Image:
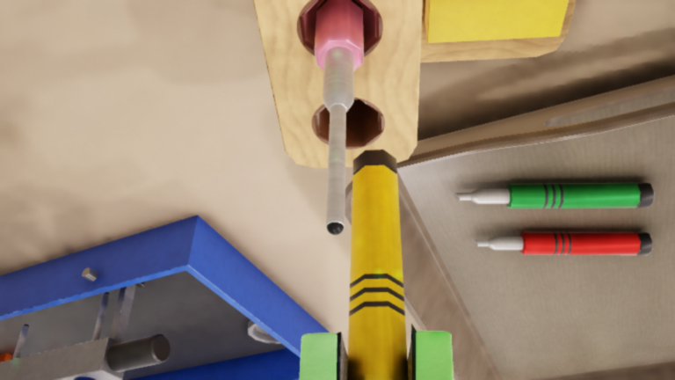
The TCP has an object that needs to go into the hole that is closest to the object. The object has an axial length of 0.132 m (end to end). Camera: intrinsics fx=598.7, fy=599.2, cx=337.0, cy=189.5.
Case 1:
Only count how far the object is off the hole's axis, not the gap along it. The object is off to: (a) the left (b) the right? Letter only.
b

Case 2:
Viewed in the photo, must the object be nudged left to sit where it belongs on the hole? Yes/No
Yes

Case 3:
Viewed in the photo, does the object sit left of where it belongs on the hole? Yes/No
No

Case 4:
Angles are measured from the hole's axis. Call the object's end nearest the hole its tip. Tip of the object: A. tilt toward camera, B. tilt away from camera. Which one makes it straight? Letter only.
A

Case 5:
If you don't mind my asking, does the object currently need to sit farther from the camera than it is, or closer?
farther

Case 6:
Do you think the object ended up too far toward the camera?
Yes
